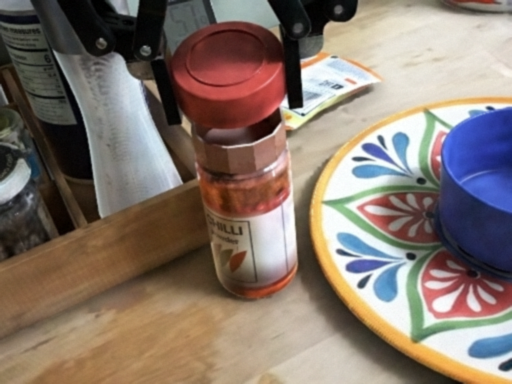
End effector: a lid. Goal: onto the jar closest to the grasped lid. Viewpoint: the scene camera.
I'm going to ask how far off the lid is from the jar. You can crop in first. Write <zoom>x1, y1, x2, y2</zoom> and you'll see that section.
<zoom>130, 0, 330, 200</zoom>
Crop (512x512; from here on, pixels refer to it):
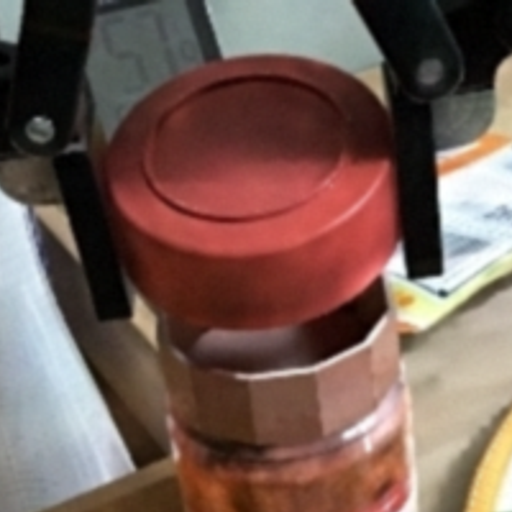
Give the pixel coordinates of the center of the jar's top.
(274, 305)
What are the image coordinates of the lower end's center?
(260, 223)
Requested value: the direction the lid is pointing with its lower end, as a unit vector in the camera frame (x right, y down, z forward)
[0.10, 0.58, 0.81]
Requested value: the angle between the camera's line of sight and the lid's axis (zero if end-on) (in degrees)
46 deg
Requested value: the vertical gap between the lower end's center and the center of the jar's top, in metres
0.0188 m
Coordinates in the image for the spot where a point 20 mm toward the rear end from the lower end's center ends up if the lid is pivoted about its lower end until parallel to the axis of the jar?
(246, 130)
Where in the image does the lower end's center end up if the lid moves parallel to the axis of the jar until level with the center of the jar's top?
(273, 303)
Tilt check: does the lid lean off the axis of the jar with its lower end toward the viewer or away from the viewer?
Away
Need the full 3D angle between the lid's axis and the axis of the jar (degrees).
14 deg
